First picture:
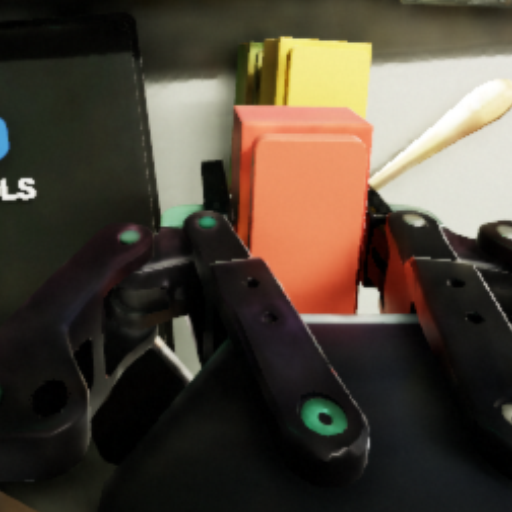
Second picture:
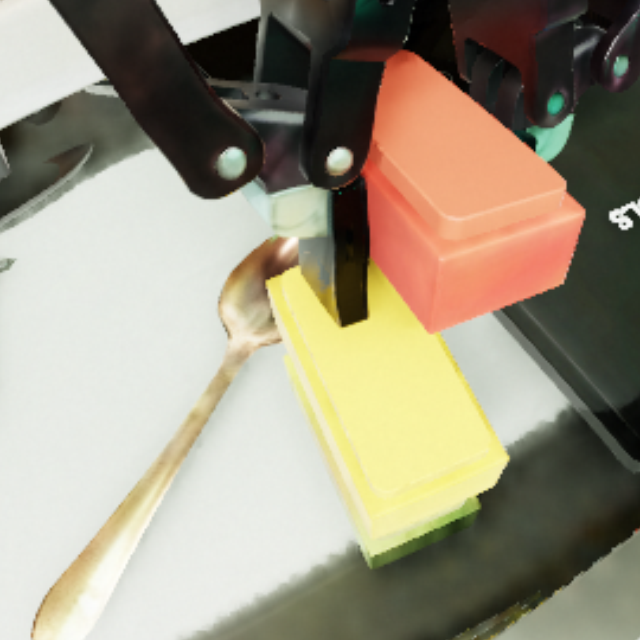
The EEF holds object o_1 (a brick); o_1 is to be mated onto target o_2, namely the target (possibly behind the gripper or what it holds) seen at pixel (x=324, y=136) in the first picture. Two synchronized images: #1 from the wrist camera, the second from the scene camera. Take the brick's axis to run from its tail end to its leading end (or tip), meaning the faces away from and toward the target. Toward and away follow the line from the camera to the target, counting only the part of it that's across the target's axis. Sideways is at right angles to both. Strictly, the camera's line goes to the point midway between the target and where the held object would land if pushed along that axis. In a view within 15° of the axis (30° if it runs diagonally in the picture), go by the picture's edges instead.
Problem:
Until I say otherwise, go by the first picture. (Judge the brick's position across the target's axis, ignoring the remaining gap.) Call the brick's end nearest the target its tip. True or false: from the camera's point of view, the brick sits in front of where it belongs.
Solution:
True

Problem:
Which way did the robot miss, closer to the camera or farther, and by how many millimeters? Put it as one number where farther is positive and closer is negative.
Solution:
-6.4 mm

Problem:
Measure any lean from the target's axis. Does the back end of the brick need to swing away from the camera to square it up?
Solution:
Yes

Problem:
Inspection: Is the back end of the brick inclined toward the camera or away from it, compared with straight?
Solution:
The back end is inclined 1.7° toward the camera.

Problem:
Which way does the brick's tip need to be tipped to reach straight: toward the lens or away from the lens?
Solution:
Toward the lens, by 1.7°.

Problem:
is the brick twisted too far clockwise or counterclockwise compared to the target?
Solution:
counterclockwise

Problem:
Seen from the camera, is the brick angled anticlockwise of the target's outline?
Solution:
Yes

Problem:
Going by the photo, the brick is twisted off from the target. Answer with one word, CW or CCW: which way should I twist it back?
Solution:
CW

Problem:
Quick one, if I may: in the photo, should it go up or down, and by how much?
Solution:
Up, 26.0 mm

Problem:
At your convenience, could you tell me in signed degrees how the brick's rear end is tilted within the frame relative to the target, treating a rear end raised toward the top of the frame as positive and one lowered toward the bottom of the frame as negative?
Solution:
-10.9°
